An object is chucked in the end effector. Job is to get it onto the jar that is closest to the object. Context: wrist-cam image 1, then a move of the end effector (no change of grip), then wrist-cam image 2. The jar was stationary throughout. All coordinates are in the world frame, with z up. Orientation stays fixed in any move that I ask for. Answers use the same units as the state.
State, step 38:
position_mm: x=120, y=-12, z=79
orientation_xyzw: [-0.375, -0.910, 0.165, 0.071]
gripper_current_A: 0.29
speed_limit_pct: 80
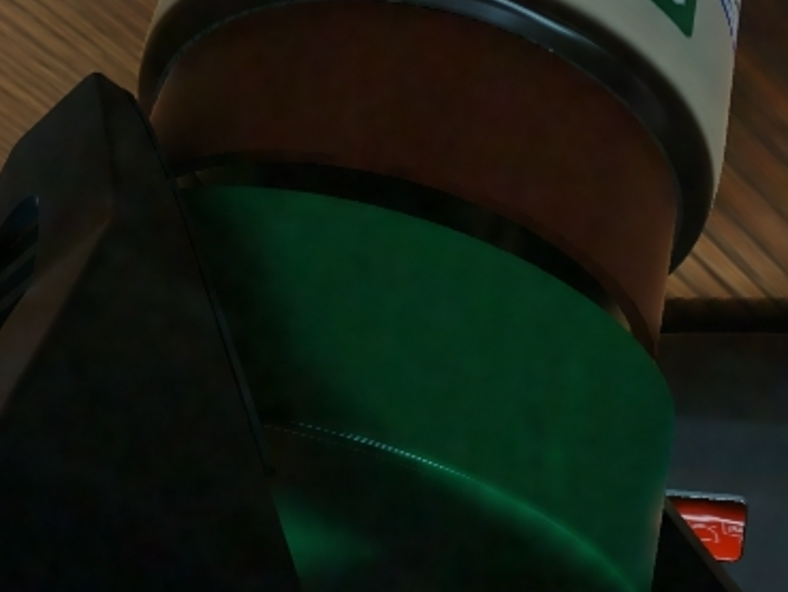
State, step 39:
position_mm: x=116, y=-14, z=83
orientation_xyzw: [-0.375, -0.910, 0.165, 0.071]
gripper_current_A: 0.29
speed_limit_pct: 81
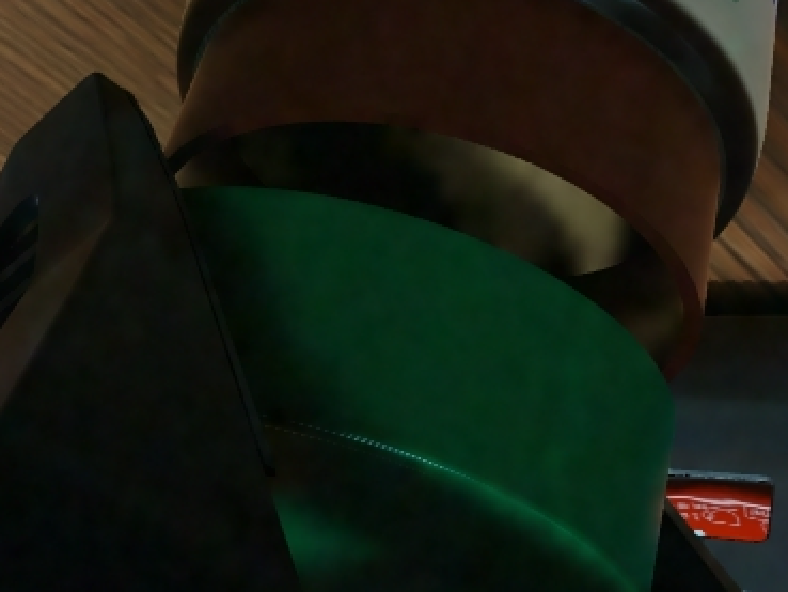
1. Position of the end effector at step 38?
x=120, y=-12, z=79
